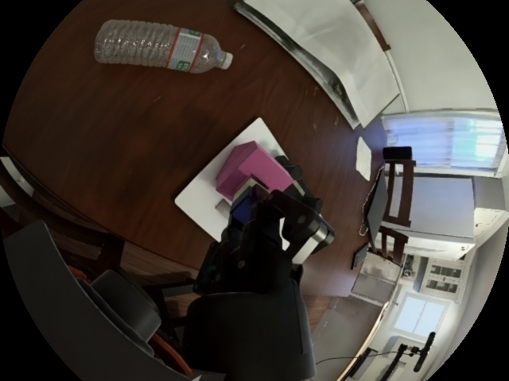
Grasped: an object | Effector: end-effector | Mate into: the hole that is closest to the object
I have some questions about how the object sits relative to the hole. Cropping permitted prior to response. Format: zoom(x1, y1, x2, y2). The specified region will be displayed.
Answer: zoom(200, 140, 300, 240)
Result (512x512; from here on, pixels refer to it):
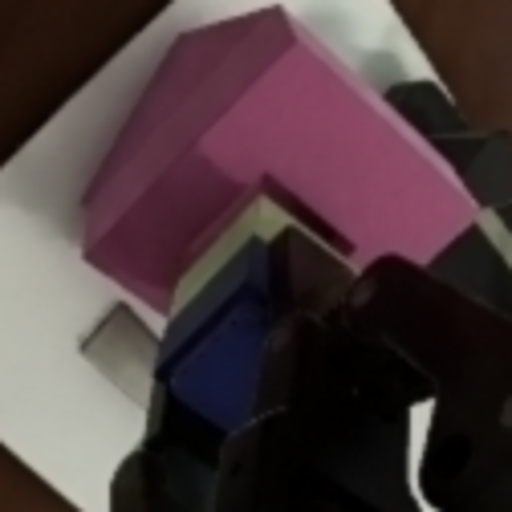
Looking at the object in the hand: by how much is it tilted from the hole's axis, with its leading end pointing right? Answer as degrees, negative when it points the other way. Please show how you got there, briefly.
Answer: Leading end at (270, 276)
30 mm back along its center line: (260, 348)
If it were straight, that would be at (286, 351)
The difference has a component of 24.6 px left
At about 4.71 px/mm, that's 24.6 / 4.71 = 5.2 mm
Its rear end leans asin(5.2 / 30) = 10° that way, so its leading end points right
So: +10
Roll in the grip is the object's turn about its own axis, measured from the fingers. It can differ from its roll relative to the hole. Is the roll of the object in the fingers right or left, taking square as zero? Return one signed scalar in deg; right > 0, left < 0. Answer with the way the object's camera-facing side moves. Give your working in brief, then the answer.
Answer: Across its leading end, its midline runs from (218, 237) to (319, 314)
Square in the fingers, that would run from (221, 235) to (317, 316)
So it's rolled about 3° left
So: -3
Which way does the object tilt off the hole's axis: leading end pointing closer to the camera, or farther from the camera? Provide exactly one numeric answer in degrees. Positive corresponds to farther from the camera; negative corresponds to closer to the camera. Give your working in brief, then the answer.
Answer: Leading end at (270, 276)
30 mm back along its center line: (260, 348)
If it were straight, that would be at (286, 351)
The difference has a component of 6.4 px closer to the camera
At about 3.75 px/mm, that's 6.4 / 3.75 = 1.7 mm
Its rear end leans asin(1.7 / 30) = 3° that way, so its leading end points farther from the camera
So: +3
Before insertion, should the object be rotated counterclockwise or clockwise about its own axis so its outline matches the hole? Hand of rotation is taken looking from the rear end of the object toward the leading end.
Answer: clockwise
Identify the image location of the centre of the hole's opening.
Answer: (267, 254)
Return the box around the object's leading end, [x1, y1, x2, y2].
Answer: [178, 192, 363, 353]
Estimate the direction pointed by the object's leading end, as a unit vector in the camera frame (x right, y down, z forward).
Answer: [0.06, -0.49, 0.87]
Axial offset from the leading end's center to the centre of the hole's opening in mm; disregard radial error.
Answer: 10.2 mm
